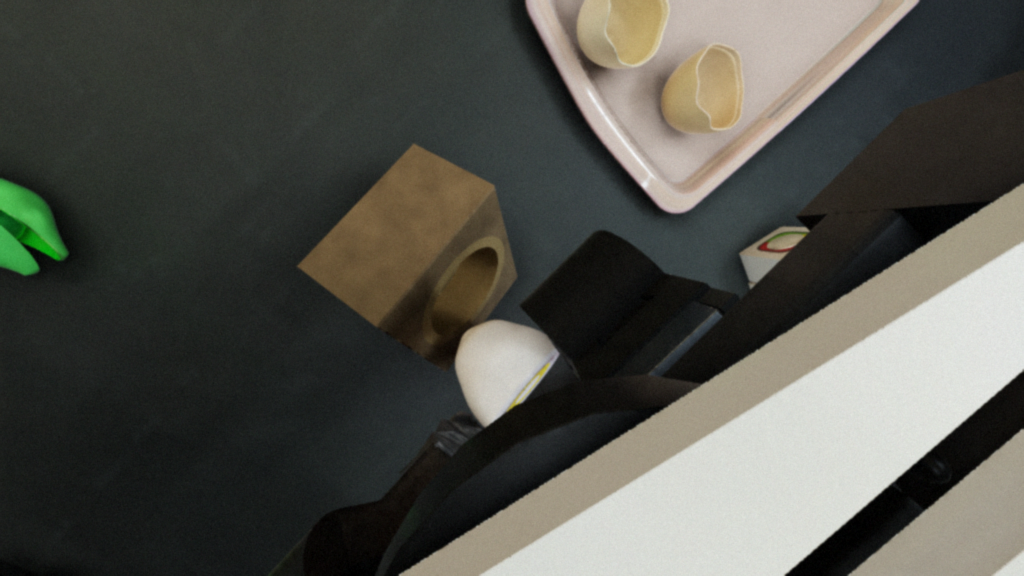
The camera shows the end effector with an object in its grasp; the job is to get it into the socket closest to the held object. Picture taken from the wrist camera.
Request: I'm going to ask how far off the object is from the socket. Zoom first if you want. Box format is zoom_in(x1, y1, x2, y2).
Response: zoom_in(350, 220, 600, 470)
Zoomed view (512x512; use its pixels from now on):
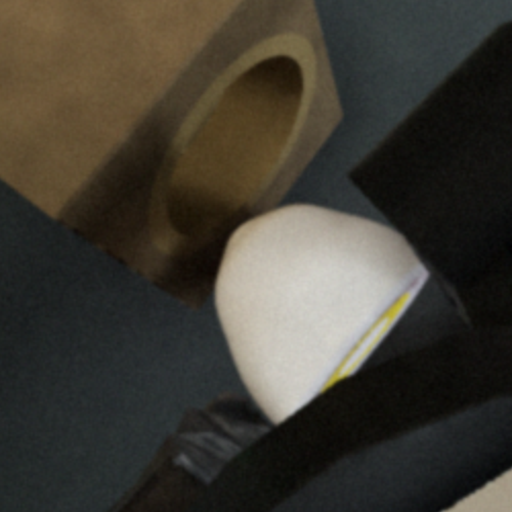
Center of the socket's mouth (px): (240, 147)
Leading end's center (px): (236, 231)
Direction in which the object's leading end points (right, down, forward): [-0.74, -0.61, 0.28]
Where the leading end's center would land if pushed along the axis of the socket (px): (198, 205)

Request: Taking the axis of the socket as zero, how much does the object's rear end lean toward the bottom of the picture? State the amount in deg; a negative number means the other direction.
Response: 7

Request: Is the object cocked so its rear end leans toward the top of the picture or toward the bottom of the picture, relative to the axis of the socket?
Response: Down

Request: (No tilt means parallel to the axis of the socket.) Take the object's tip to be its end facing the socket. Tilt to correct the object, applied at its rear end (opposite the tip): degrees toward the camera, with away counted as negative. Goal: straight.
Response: 3°
